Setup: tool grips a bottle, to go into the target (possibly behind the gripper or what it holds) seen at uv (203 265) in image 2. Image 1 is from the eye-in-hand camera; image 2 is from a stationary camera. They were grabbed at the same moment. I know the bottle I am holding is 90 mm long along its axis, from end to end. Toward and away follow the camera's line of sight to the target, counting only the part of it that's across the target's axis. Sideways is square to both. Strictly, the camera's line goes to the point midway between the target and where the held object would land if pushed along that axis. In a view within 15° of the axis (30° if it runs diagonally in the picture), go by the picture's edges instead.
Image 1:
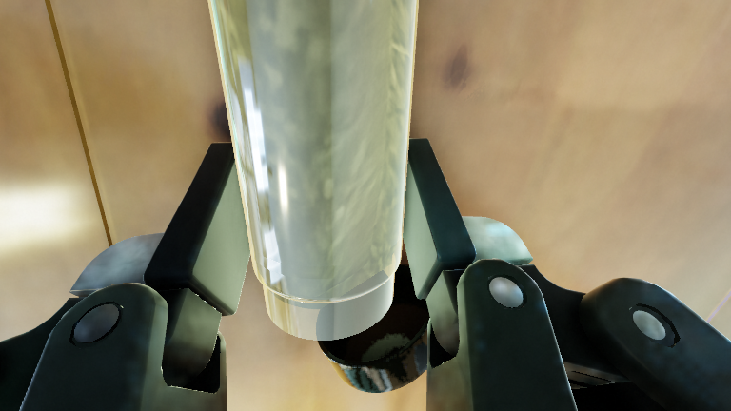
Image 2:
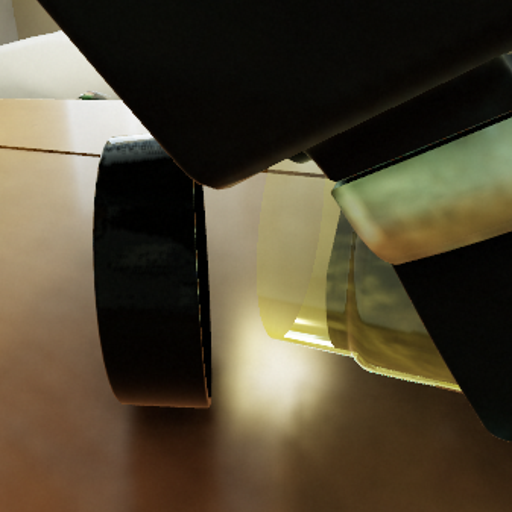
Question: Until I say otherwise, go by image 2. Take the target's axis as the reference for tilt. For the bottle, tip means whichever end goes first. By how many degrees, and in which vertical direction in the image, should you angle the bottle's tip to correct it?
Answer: 10° down
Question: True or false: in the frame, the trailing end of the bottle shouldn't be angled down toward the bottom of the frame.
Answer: True
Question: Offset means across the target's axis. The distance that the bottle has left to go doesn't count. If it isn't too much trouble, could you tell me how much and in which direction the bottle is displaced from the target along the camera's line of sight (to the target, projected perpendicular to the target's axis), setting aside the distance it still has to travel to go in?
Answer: 7.1 mm away from the camera
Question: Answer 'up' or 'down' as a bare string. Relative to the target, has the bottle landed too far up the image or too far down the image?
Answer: up
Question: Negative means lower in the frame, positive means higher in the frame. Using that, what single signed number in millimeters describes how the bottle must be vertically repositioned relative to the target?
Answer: -6.7 mm
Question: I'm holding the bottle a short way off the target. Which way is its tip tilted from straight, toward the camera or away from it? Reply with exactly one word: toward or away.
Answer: away
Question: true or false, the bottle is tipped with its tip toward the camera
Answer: false
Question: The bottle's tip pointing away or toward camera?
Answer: away
